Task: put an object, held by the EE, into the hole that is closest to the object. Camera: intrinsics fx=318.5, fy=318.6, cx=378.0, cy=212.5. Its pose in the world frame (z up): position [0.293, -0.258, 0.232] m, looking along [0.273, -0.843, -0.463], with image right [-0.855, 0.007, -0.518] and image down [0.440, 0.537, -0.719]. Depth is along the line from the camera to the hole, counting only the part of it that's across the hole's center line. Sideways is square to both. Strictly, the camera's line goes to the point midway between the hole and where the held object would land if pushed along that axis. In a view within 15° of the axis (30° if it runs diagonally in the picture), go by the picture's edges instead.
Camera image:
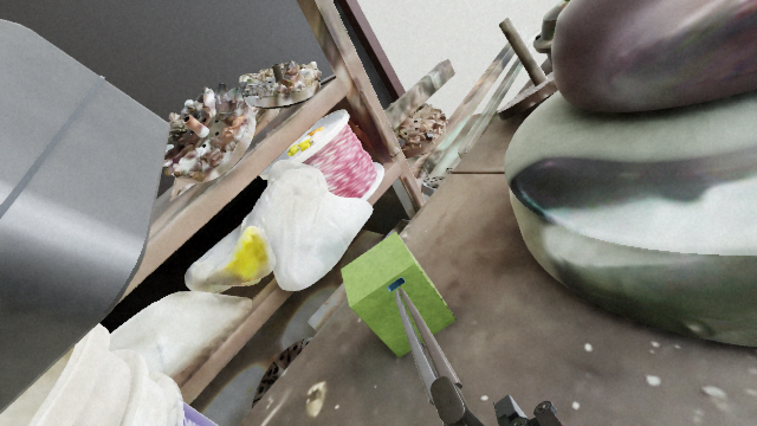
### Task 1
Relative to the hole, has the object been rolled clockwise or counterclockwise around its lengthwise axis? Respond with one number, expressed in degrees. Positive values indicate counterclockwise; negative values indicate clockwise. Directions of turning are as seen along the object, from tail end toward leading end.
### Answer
1.7
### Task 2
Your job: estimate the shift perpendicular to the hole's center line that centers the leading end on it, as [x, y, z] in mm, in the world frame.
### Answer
[0.1, 0.0, -2.1]
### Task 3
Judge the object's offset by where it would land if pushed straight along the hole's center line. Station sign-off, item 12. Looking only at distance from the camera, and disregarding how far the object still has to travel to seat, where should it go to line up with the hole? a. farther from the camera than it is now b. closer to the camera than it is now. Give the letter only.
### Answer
a
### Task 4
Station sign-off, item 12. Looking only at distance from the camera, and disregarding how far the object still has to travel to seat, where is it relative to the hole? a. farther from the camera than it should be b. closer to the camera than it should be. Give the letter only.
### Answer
b
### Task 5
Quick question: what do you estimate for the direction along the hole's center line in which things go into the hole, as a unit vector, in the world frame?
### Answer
[0.27, -0.96, 0.00]
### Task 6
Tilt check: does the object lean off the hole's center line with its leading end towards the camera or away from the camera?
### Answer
Towards
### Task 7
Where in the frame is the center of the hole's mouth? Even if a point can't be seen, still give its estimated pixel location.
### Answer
(395,284)
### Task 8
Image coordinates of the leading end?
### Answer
(398,290)
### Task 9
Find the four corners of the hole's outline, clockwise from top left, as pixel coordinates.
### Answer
(386,287), (401,277), (405,282), (390,292)
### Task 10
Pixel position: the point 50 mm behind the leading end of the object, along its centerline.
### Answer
(423,344)
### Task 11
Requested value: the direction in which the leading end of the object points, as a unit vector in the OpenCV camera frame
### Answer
[-0.26, -0.46, 0.85]
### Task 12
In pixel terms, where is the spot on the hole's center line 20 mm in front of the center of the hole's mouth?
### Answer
(403,301)
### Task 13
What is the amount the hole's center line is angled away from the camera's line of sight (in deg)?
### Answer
40.3°
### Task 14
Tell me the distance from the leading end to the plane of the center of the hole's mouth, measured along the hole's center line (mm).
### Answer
9 mm
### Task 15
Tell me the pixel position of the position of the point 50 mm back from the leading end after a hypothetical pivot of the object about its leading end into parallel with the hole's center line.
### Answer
(422,340)
